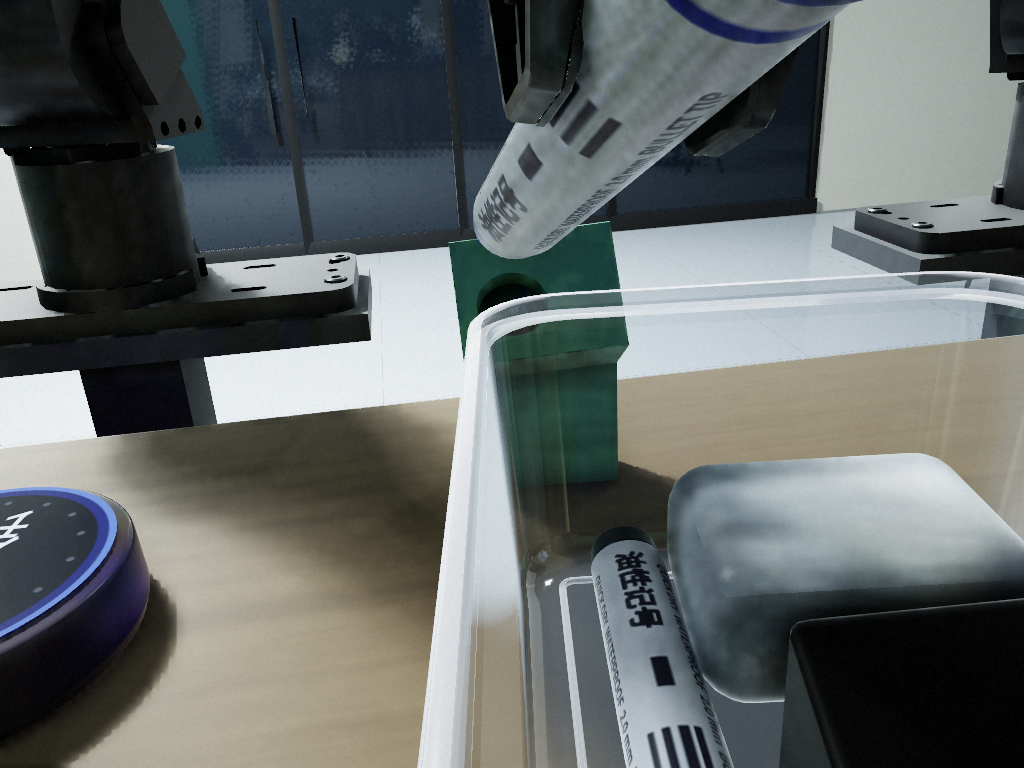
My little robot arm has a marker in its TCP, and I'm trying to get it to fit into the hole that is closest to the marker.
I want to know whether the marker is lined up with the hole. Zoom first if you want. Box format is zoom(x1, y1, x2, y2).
zoom(330, 0, 750, 420)
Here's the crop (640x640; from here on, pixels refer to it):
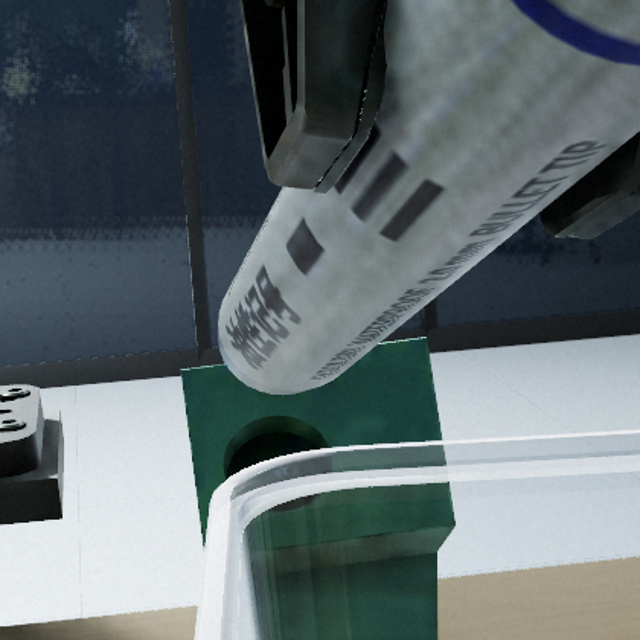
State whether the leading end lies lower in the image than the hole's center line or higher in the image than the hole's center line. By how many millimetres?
Higher, 3 mm
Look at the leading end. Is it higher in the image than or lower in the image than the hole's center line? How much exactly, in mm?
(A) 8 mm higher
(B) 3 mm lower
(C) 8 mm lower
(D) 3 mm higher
D
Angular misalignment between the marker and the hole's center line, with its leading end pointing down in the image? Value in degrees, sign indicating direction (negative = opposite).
-6
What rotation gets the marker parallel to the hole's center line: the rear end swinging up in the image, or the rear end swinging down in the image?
Up
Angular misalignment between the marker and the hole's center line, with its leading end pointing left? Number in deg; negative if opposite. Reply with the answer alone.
+11
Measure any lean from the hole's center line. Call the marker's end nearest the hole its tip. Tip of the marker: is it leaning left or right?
Left.
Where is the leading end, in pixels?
[279, 340]
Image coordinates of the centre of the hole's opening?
[277, 463]
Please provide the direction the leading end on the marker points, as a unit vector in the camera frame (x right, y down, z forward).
[-0.18, 0.03, 0.98]
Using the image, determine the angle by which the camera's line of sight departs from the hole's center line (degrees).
13°
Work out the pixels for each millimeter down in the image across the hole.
6.0
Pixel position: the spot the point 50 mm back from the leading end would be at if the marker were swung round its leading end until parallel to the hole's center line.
[273, 150]
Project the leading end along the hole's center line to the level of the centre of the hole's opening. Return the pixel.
[282, 444]
